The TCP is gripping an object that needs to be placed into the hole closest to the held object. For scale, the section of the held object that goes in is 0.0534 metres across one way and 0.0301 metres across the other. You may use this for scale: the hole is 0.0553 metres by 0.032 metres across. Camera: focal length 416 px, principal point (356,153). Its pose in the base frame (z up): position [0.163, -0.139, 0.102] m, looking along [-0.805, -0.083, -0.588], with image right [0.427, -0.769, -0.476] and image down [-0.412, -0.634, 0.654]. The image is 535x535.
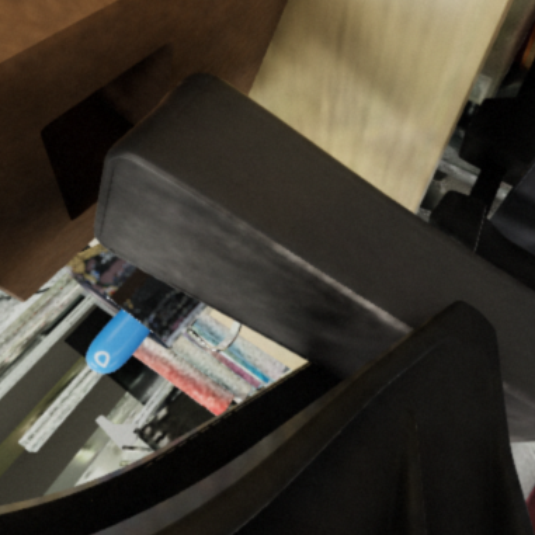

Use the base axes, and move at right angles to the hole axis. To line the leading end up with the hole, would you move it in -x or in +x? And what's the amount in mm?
3 mm +x
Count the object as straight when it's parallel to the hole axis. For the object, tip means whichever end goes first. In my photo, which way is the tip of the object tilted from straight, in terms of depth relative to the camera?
Toward the camera
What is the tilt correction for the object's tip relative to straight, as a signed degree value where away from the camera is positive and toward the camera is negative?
+3°
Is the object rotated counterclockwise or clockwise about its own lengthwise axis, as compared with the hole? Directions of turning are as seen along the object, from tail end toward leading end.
clockwise
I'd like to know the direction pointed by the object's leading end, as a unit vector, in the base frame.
[0.02, 0.99, 0.12]
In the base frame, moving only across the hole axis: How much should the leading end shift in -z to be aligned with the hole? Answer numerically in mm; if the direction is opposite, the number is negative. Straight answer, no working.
-1
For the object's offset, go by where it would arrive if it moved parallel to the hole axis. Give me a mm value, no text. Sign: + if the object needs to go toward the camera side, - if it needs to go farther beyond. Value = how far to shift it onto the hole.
3
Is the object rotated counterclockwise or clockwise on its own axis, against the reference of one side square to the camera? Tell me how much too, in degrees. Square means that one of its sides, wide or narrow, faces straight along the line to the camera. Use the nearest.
29° clockwise
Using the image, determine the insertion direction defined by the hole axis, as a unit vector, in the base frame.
[0.00, 1.00, 0.00]
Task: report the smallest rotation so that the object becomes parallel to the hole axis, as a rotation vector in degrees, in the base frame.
[-7, 0, 1]
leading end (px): (135,155)
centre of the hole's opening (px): (117,143)
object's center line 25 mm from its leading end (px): (222,209)
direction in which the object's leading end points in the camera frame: [-0.81, -0.56, -0.17]
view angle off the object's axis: 77°
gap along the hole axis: 4 mm
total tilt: 7°
